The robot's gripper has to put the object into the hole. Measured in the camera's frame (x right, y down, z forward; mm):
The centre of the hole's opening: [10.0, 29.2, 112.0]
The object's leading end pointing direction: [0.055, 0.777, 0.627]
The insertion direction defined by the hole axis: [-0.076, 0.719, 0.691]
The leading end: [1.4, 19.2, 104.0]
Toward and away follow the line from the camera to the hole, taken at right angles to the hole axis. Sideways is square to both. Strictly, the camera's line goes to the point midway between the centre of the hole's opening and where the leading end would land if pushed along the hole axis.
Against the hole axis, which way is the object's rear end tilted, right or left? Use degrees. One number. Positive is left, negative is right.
8

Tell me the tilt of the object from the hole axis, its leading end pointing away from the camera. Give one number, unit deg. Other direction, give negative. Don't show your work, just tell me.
-3

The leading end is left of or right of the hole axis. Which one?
left
